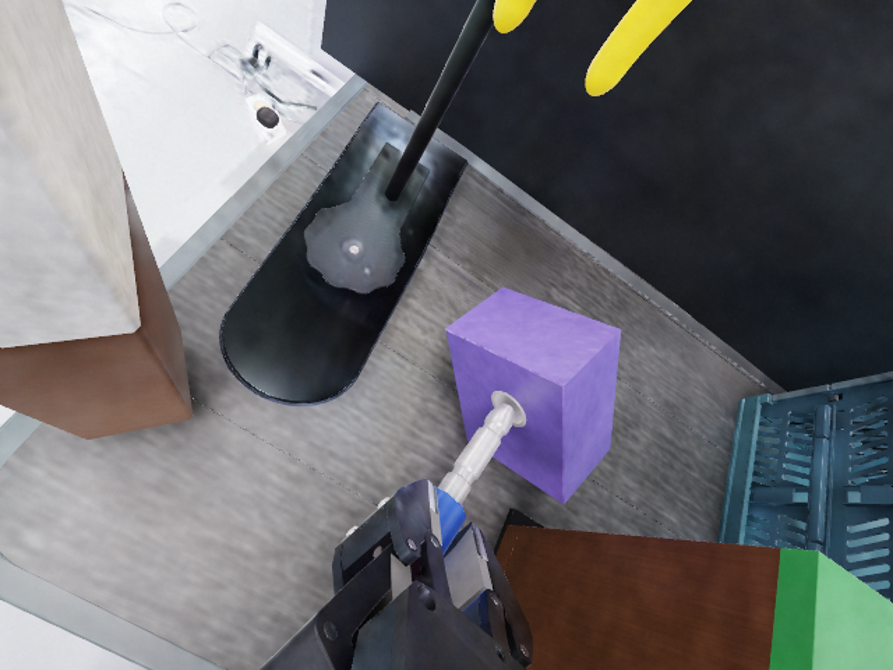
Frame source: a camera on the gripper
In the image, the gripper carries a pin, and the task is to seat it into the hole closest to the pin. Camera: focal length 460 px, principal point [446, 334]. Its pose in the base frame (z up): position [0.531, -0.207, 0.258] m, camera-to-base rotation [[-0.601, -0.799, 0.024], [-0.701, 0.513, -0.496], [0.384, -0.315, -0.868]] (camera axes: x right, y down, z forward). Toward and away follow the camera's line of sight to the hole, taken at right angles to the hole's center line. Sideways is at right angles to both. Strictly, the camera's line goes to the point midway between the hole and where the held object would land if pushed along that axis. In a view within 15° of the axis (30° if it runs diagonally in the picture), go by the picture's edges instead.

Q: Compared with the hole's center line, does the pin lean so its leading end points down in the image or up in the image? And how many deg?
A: up, 11.1 deg
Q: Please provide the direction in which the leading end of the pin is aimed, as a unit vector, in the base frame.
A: [0.18, -0.98, -0.06]
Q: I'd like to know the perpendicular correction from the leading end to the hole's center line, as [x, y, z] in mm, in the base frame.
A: [-1.2, 0.0, -4.0]
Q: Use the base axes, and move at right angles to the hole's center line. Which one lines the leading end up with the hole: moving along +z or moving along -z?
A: -z
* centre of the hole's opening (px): [508, 409]
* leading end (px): [507, 408]
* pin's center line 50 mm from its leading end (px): [451, 493]
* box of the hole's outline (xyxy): [494, 394, 522, 423]
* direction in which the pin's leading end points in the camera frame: [0.55, -0.63, 0.54]
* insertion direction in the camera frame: [0.70, -0.51, 0.50]
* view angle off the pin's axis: 59.6 deg
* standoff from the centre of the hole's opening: 2.3 mm
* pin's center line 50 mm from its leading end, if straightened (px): [433, 477]
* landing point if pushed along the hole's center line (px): [510, 405]
